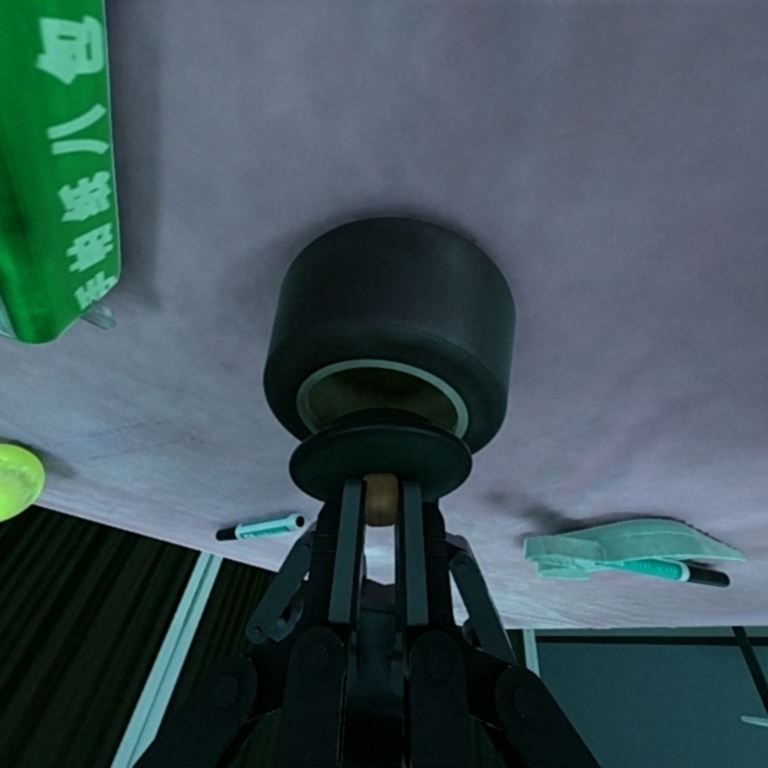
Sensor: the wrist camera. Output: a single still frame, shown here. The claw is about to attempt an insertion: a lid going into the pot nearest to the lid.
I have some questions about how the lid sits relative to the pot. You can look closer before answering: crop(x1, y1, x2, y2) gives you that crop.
crop(260, 330, 540, 610)
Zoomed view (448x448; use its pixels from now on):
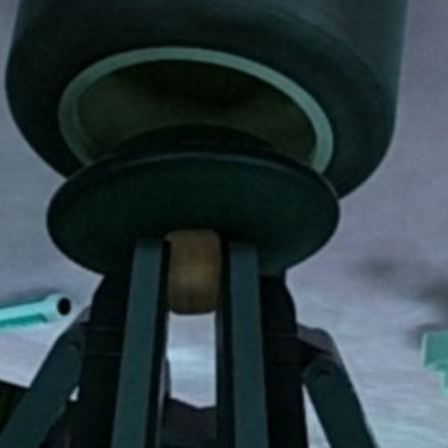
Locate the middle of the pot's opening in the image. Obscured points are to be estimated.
[193, 142]
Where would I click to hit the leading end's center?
[192, 178]
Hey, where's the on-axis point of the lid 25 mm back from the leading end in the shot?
[196, 289]
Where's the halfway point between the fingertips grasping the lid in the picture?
[194, 294]
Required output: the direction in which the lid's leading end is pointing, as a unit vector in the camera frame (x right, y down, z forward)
[-0.03, -0.77, 0.64]
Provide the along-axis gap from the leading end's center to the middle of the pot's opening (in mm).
5.5 mm
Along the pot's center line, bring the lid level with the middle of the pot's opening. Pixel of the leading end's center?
[195, 158]
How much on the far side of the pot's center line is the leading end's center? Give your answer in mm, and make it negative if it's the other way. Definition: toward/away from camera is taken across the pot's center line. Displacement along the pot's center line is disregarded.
6.0
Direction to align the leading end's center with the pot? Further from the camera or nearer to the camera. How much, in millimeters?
Nearer, 6.0 mm
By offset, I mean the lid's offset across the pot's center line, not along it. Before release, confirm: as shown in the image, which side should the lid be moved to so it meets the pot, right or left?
Left
